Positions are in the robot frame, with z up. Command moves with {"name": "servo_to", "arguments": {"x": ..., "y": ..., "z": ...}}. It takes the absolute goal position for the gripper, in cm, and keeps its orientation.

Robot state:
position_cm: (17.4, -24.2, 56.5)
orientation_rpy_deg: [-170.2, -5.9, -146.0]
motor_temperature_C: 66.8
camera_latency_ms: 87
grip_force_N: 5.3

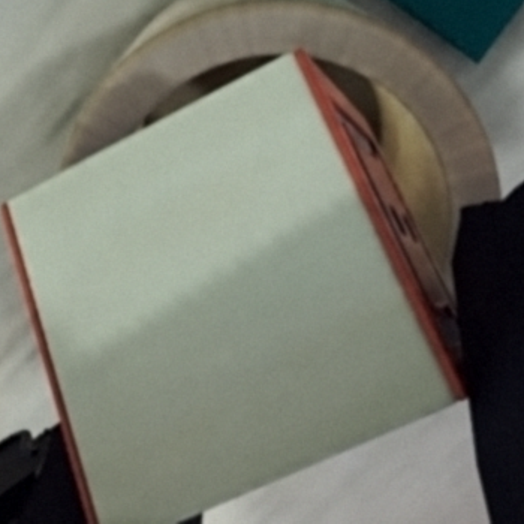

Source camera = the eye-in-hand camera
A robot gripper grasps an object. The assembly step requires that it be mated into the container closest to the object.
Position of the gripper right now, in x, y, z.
(17.4, -24.2, 56.5)
